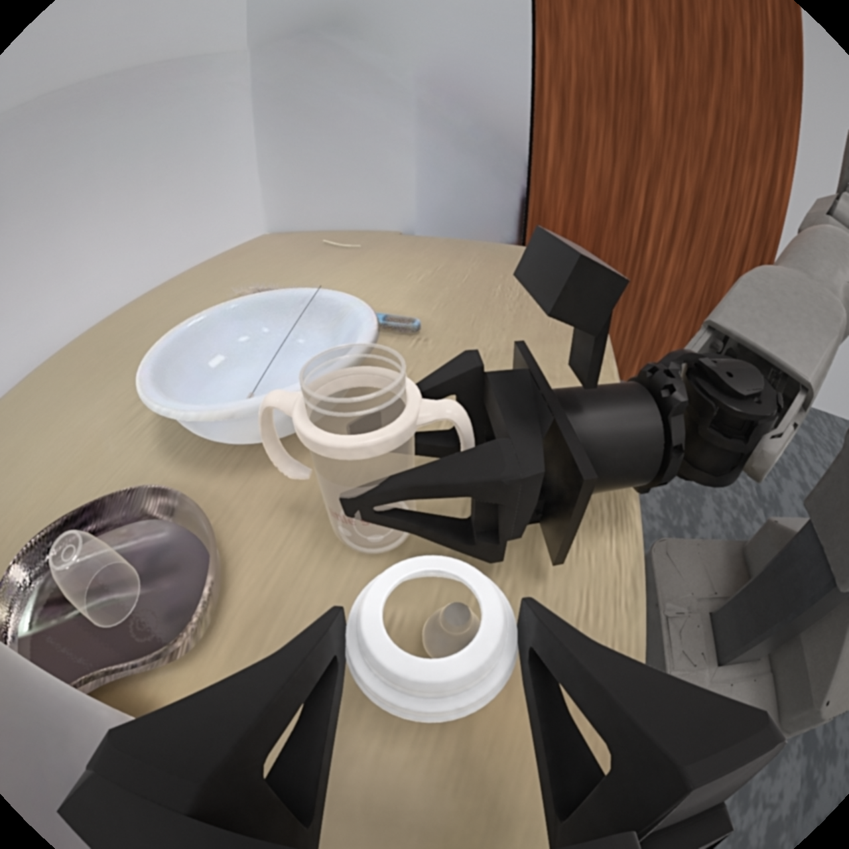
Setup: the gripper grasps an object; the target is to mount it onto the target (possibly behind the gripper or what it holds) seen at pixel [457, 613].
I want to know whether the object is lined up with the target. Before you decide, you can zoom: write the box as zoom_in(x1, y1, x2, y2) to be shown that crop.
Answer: zoom_in(270, 500, 570, 800)
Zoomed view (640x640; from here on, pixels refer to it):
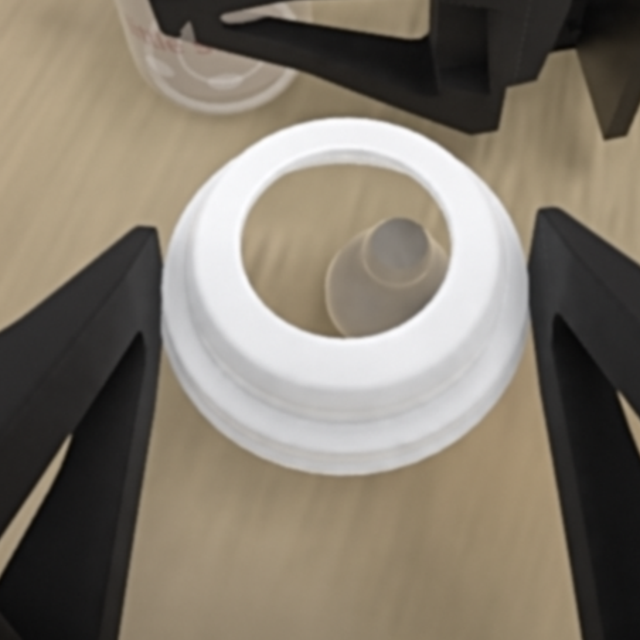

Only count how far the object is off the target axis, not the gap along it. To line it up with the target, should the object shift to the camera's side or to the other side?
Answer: the other side

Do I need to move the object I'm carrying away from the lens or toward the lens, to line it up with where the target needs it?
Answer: I need to move it away from the lens.
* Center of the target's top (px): (400, 241)
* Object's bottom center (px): (344, 301)
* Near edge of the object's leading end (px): (316, 473)
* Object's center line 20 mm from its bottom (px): (346, 250)
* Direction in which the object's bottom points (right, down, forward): [0.00, 0.77, 0.64]
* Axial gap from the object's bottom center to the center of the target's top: 16.1 mm
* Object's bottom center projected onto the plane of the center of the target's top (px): (343, 330)
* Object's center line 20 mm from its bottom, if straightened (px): (347, 252)
